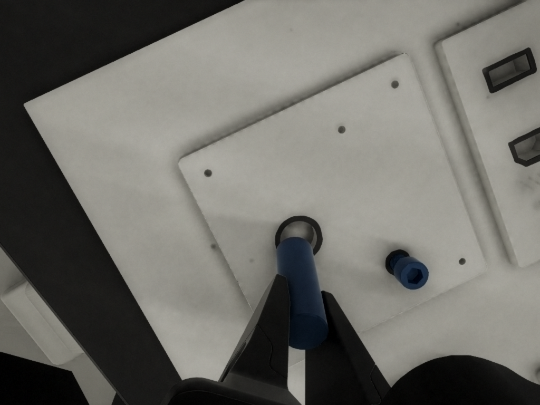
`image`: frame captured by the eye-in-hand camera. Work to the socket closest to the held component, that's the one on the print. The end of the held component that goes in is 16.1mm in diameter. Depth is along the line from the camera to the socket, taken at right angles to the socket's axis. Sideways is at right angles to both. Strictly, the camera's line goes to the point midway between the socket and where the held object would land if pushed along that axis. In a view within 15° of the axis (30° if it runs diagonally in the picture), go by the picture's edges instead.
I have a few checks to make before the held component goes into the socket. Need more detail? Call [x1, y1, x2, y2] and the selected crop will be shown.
[200, 200, 390, 390]
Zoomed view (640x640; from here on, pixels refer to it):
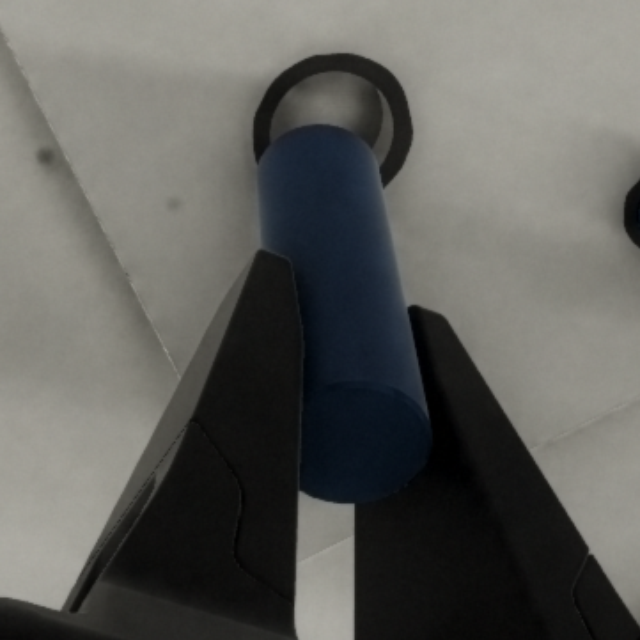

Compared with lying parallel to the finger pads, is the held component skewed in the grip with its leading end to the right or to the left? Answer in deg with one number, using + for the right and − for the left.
2

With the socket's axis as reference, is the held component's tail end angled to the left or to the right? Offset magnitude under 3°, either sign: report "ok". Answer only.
Left

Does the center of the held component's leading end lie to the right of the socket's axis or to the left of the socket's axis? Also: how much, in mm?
Left, 4.7 mm

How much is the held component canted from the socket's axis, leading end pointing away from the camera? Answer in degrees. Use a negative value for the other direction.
-11

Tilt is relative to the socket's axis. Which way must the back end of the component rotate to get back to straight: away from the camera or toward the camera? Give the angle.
Toward the camera, 11°

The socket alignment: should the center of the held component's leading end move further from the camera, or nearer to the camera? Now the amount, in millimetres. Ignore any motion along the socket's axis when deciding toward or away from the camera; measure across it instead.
Nearer, 1.0 mm

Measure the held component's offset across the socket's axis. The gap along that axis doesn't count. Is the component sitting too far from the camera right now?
Yes
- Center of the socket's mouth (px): (332, 132)
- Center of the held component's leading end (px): (317, 175)
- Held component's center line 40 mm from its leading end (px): (345, 379)
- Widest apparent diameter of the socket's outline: 127 px
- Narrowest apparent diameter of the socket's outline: 120 px
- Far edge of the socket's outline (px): (363, 184)
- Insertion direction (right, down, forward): [-0.11, -0.18, 0.98]
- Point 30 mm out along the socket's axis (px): (377, 201)
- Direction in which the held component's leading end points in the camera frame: [-0.02, -0.44, 0.90]
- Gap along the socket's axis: 8.5 mm
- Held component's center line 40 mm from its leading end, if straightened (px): (379, 289)
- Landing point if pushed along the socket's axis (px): (306, 157)
